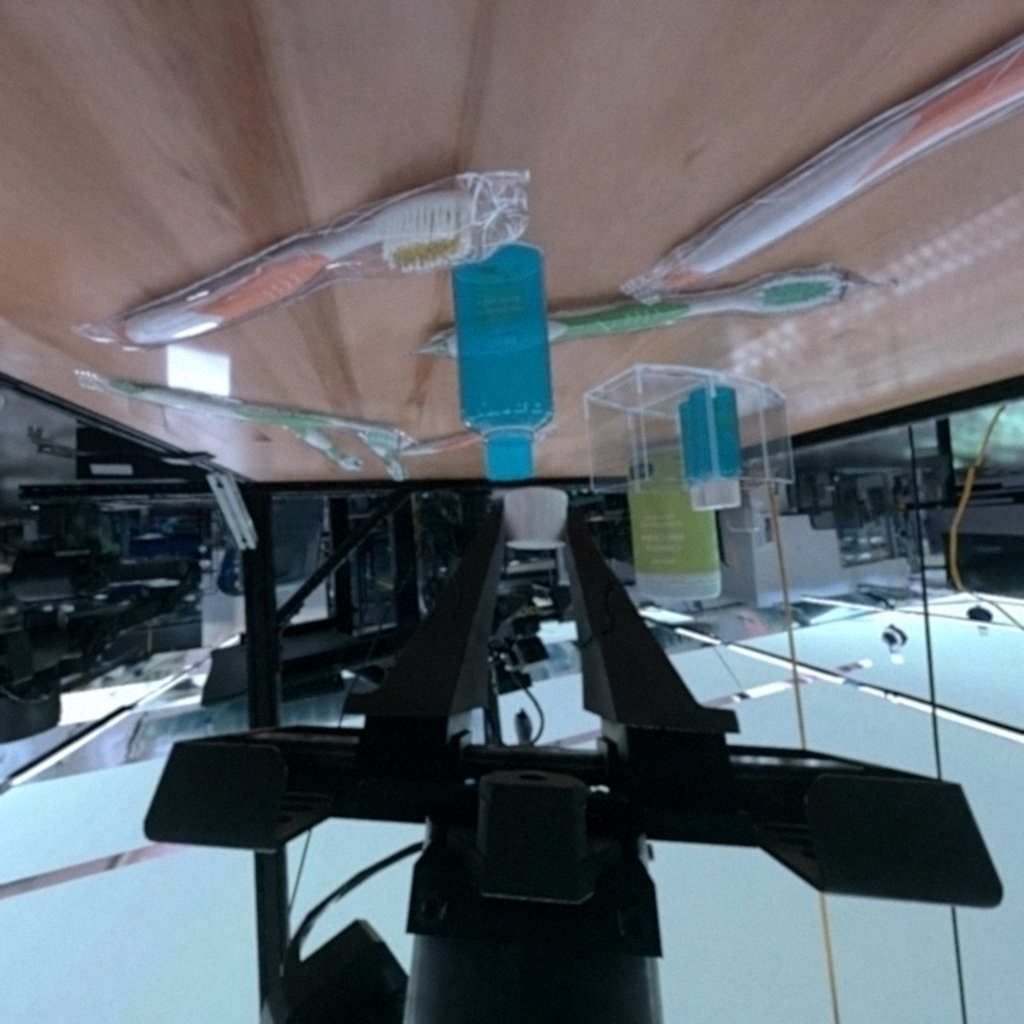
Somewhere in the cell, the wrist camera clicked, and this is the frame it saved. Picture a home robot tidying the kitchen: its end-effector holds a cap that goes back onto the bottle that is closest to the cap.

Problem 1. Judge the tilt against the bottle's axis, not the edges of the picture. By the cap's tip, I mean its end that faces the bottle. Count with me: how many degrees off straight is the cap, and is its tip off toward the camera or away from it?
9 degrees, away from the camera.
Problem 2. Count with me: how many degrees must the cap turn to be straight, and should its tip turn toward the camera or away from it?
9 degrees, toward the camera.
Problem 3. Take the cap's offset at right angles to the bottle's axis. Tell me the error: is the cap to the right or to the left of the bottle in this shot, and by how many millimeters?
To the right, 9 millimeters
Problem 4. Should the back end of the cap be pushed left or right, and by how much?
Right, 4°
